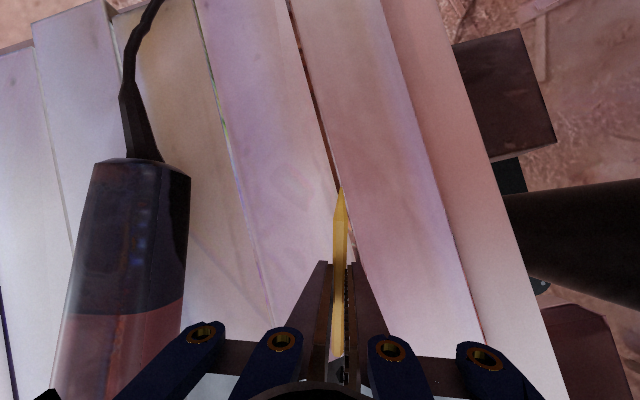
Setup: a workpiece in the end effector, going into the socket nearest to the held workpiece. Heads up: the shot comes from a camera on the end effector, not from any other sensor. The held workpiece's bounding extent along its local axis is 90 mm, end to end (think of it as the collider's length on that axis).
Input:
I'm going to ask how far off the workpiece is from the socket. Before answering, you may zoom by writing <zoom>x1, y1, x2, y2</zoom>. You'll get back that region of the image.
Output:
<zoom>290, 300, 390, 400</zoom>
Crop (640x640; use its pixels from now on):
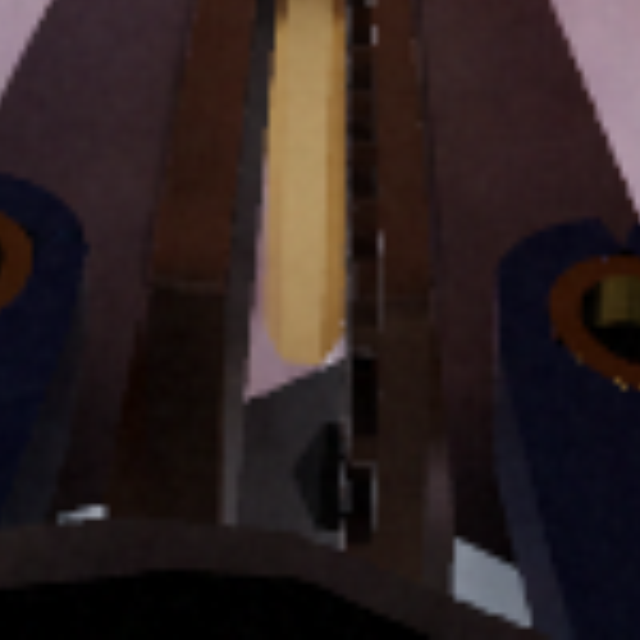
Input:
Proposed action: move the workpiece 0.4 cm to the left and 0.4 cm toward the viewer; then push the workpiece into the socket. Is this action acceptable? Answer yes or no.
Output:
No. That move goes the wrong way. Tilt the workpiece's rear end 4° toward the viewer, pivoting on its leading end. Move the workpiece 0.4 cm to the right and 0.4 cm toward the viewer. Then guide it straight in.
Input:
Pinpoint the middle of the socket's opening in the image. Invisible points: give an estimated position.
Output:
(350,477)
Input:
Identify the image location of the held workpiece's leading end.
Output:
(303,331)
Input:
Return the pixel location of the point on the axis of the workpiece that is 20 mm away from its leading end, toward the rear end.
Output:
(307,140)
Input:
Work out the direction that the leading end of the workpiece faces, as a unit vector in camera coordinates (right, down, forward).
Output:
[0.01, 0.95, 0.31]
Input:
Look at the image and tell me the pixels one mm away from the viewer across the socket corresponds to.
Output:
12.7
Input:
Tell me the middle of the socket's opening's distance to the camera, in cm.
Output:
15.7 cm
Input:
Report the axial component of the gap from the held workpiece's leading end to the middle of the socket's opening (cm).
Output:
1.1
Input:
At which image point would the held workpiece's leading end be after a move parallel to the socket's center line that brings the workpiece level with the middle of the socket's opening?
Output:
(300,422)
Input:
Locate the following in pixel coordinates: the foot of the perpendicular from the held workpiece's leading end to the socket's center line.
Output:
(355,385)
